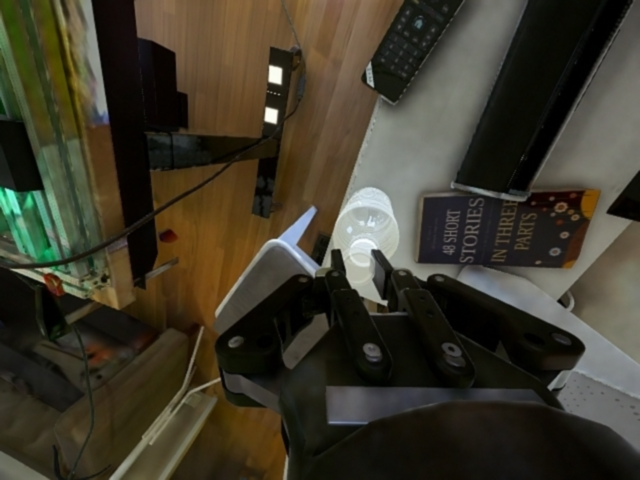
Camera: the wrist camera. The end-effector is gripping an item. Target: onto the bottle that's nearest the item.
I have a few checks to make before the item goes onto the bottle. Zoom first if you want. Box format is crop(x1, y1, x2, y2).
crop(290, 210, 390, 310)
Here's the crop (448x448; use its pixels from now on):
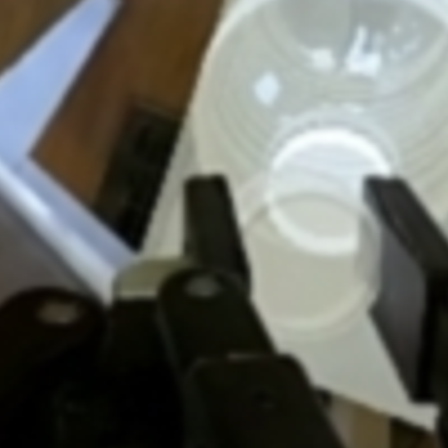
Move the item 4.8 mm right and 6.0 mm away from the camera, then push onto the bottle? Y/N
No. That move goes the wrong way. Swing the item's back end 14° left and 12° away from the camera, pivoting on its leading end. Shift the item 4.8 mm right and 6.0 mm towards the camera. Then push it straight on.
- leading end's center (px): [292, 244]
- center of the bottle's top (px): [328, 199]
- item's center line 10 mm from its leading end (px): [304, 262]
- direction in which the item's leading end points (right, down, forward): [-0.02, -0.18, 0.98]
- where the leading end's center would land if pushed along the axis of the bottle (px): [296, 224]
